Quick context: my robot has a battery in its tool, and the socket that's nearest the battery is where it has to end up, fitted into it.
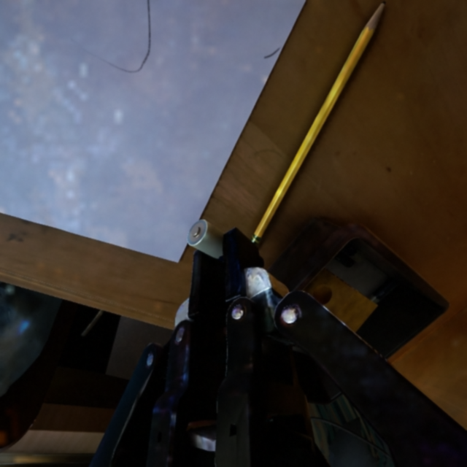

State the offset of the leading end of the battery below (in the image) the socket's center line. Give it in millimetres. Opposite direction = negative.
5.6
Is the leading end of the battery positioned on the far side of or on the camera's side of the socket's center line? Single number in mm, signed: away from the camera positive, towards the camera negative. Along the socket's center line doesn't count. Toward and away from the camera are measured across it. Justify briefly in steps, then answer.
Leading end at (254, 265), socket at (322, 294)
Gap along the axis ≈ 56.9 mm
Pushed straight in, it lands at (310, 296)
Its miss has a component of 9.5 px away from the camera
Scale that way ≈ 1.19 px/mm
Offset = 9.5 / 1.19 = 8.0 mm
=> 8.0
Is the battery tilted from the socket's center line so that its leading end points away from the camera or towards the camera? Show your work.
If it were straight, the battery would be seen about 55° from end-on
It's seen about 40° from end-on
Its back end leans 55 - 40 = 15° towards the camera, so its leading end points away from the camera
=> away
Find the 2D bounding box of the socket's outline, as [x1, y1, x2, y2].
[312, 284, 331, 304]
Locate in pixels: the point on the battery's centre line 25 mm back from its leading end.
(229, 250)
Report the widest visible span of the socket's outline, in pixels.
21
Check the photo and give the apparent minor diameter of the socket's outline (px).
19
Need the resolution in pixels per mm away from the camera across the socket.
1.2
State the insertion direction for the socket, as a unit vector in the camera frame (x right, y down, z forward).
[0.77, 0.47, 0.44]
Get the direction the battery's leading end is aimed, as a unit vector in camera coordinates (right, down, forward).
[0.63, 0.43, 0.65]
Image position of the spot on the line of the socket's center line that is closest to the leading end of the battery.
(266, 261)
